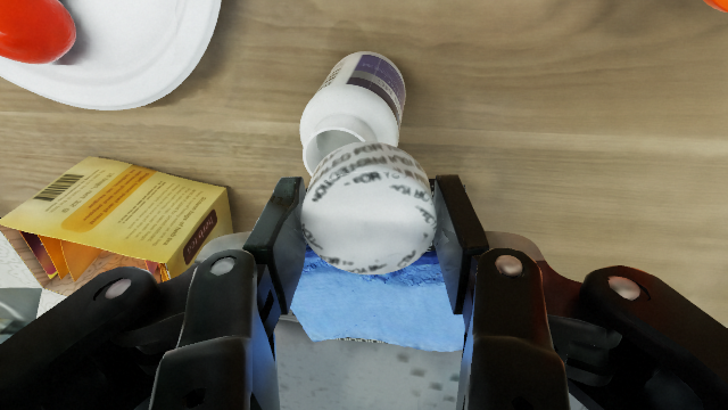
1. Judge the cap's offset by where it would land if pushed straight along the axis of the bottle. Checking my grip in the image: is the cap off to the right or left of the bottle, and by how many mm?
Right, 14.7 mm
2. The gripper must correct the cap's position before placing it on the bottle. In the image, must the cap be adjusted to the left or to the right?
To the left
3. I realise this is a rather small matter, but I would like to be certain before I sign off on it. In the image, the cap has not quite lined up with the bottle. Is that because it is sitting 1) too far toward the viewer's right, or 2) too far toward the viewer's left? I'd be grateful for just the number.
1
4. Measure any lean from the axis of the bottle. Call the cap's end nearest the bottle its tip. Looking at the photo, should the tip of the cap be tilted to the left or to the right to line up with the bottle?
To the right.
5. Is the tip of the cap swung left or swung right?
It's swung left.
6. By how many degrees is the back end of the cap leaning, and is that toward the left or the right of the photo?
7.1°, toward the right.
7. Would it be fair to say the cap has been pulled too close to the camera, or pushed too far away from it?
pulled
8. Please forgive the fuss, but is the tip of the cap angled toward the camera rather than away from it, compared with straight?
No
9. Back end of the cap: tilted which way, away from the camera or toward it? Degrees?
Toward the camera, 3.3°
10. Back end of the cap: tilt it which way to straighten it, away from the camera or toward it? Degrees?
Away from the camera, 3.3°
